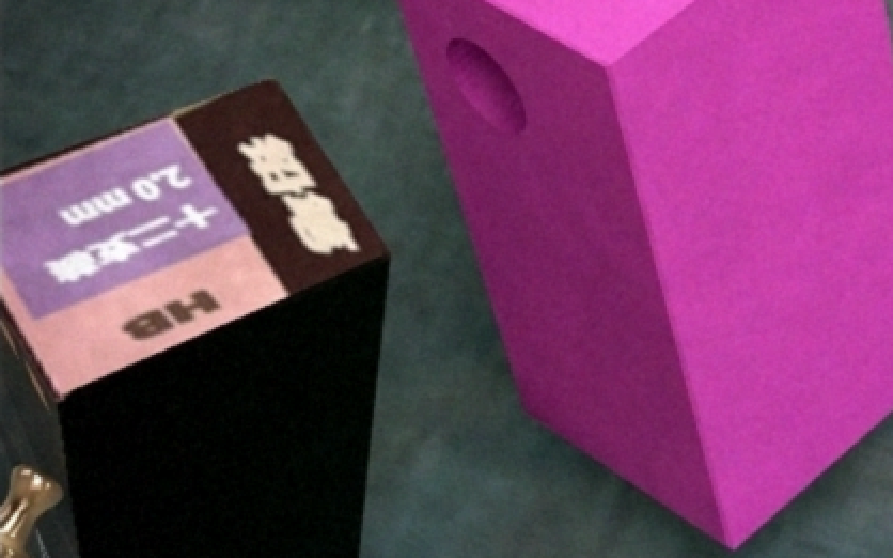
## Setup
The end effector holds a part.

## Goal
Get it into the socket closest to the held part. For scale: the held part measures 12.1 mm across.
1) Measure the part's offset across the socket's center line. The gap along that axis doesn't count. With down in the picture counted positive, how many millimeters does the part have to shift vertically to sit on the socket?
-6 mm
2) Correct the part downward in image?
No
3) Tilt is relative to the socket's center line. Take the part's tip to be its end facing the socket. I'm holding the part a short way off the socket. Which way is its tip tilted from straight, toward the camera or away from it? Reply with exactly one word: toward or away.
toward
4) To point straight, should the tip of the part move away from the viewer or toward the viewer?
away
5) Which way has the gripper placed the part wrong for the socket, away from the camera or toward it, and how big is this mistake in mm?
Away from the camera, 3 mm.
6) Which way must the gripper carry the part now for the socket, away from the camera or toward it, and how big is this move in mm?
Toward the camera, 3 mm.
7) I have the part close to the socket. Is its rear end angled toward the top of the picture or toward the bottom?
Bottom
